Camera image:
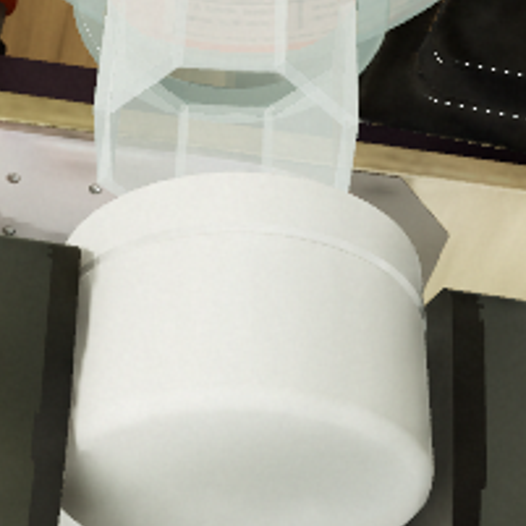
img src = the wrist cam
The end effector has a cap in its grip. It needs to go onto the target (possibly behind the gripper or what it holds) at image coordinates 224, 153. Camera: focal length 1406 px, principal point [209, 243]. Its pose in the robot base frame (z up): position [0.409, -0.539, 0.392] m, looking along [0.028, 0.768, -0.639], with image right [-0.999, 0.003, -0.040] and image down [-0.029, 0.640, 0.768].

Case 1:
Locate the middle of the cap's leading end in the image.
[239, 280]

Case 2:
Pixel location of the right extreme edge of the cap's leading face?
[419, 286]

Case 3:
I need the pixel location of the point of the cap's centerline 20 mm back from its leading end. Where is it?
[234, 492]

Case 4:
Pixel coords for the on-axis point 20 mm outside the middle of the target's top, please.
[216, 326]

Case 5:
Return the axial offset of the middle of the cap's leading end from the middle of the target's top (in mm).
15 mm

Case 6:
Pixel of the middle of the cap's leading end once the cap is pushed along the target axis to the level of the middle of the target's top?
[243, 154]

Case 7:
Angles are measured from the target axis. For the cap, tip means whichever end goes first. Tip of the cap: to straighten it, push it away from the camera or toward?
Away

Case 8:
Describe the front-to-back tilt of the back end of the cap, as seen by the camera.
Leaning away from the camera

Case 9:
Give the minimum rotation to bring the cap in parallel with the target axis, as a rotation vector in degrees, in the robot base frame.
[4, 1, 0]

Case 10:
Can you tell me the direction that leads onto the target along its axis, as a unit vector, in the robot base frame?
[0.00, 0.00, -1.00]

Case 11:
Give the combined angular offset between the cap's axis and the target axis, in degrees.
4°
